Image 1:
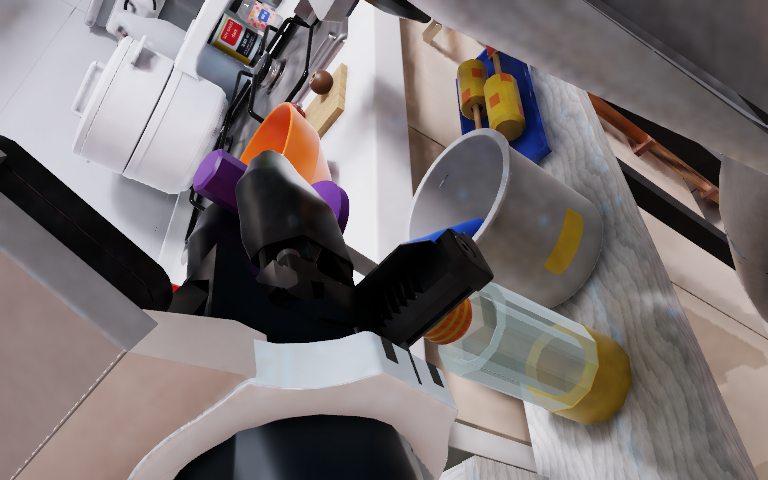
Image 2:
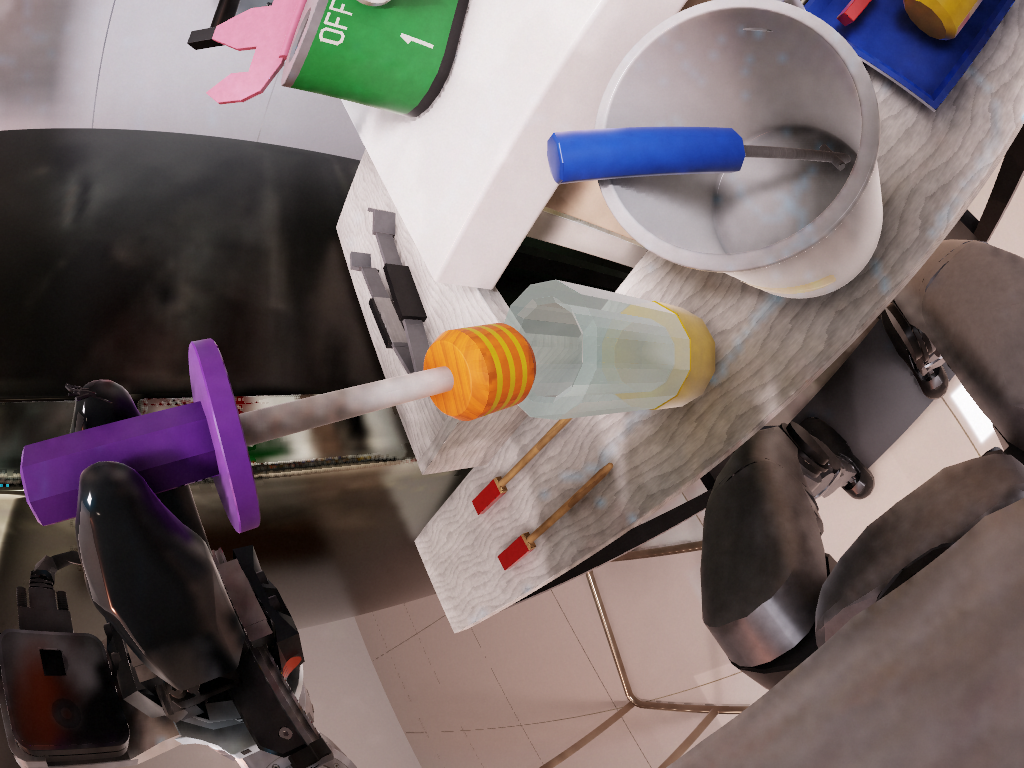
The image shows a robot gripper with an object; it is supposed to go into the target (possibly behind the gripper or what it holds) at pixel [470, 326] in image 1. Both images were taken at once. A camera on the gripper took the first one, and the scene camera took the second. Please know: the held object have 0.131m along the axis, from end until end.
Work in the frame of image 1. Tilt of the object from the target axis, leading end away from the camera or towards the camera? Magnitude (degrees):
10° away
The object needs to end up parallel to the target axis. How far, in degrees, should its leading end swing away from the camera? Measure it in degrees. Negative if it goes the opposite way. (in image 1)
-10
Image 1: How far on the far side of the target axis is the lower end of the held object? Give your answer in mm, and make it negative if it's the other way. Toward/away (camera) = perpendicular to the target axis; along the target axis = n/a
-5
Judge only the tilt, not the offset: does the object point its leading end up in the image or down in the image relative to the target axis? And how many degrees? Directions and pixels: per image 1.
6° down
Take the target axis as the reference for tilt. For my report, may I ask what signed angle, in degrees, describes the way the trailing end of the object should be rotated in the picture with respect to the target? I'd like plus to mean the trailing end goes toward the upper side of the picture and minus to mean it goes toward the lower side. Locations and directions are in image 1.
-6°
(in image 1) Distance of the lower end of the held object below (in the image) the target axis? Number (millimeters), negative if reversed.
0
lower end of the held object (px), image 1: (453, 320)
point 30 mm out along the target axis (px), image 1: (419, 305)
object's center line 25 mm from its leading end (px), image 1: (417, 298)
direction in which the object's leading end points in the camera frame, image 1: [0.68, 0.45, 0.58]
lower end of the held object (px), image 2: (510, 362)
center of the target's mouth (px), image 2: (542, 349)
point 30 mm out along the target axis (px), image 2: (468, 346)
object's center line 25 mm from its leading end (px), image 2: (448, 378)
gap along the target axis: 14 mm
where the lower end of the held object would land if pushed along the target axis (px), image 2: (541, 363)
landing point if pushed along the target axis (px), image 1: (475, 330)
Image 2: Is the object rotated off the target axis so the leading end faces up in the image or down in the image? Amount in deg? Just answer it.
10° up
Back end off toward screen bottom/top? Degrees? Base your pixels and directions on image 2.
Toward screen bottom, 10°
